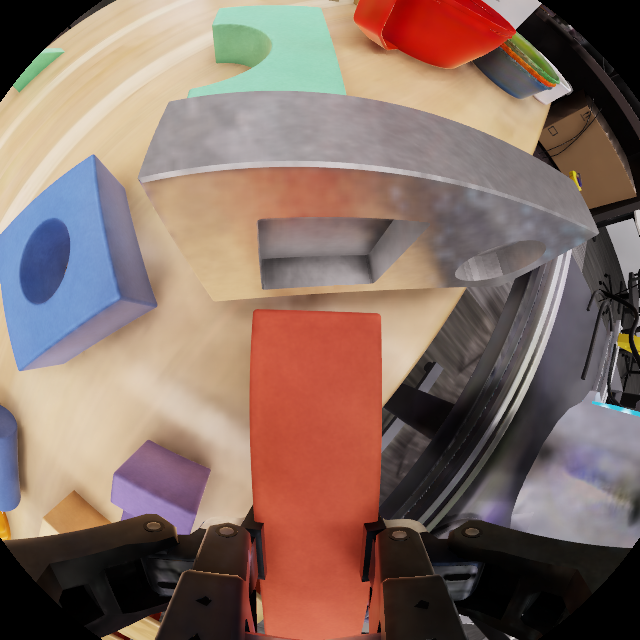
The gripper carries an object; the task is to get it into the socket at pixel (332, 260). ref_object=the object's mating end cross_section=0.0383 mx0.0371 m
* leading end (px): (316, 322)
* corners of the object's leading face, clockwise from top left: (251, 307), (382, 311), (359, 333), (271, 330)
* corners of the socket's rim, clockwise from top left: (255, 219), (433, 222), (373, 283), (261, 290)
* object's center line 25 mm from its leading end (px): (314, 395)
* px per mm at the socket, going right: 3.8
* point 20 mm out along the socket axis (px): (343, 334)
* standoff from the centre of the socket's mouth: 11 mm
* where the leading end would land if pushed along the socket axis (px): (312, 293)

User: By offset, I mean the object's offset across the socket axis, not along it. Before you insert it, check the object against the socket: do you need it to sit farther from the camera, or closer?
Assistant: Closer

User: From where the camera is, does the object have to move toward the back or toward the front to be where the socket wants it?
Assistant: front

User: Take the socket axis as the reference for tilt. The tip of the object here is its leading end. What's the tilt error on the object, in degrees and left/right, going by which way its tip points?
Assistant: 8° right

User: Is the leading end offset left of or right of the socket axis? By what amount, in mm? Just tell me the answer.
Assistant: left, 7 mm

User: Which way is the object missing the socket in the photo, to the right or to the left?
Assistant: It's missing it to the left.

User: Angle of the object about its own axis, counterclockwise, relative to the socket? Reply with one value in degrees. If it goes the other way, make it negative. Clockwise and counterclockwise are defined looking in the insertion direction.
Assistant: 8
